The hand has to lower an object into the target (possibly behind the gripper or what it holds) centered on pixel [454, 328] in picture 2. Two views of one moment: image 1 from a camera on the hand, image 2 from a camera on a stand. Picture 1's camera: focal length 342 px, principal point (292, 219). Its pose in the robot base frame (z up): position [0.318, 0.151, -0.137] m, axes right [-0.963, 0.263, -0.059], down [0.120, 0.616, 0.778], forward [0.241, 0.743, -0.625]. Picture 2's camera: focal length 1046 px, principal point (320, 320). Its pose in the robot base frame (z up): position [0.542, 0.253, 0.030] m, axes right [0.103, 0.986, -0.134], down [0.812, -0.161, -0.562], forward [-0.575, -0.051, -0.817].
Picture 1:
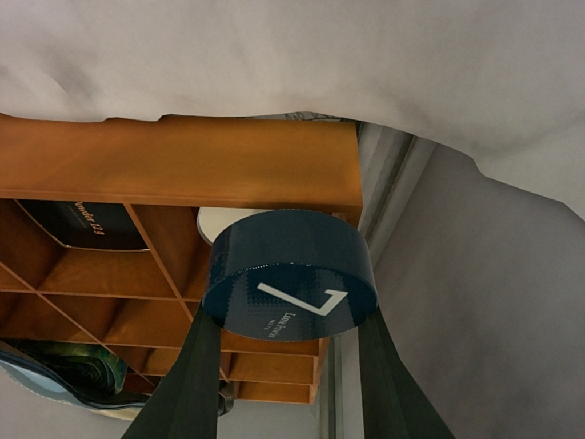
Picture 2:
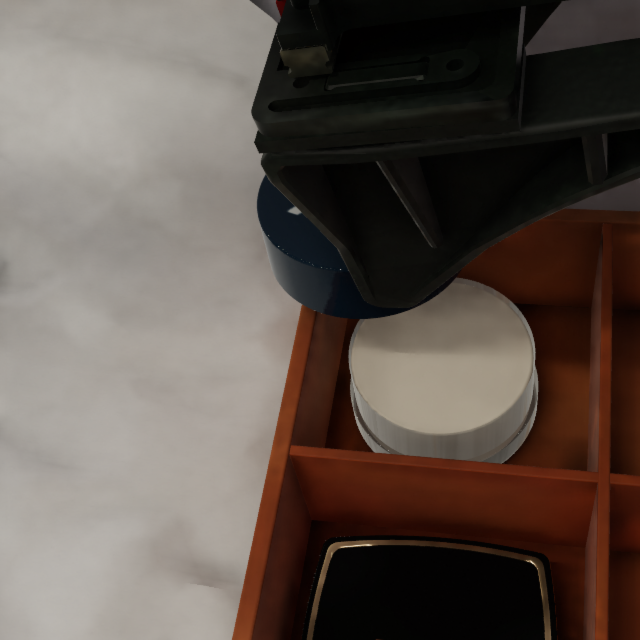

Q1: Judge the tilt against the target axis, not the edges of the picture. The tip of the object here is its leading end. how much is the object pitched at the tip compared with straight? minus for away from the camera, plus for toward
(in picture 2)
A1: +4.7°
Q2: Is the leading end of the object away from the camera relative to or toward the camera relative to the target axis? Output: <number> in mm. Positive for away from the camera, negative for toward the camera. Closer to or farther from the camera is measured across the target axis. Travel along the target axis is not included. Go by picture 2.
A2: 25
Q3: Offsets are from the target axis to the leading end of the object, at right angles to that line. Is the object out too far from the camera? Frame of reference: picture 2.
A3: Yes
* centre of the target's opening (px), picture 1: (248, 264)
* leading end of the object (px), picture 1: (289, 260)
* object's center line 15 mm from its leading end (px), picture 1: (290, 297)
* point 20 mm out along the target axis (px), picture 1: (241, 305)
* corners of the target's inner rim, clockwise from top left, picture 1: (128, 201), (348, 212), (329, 307), (182, 298)
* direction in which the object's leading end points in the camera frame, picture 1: [-0.02, -0.77, 0.64]
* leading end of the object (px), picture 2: (368, 240)
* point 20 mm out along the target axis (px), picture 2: (452, 287)
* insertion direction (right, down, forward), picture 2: [0.13, 0.56, 0.82]
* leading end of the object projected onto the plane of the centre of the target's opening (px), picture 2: (373, 267)
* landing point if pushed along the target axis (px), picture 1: (291, 233)
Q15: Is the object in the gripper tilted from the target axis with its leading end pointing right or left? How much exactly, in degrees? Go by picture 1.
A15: 4.4° left
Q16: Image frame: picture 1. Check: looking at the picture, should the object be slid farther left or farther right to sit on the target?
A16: Farther left
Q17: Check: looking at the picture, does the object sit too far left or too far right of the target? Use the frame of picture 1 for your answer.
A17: Too far right
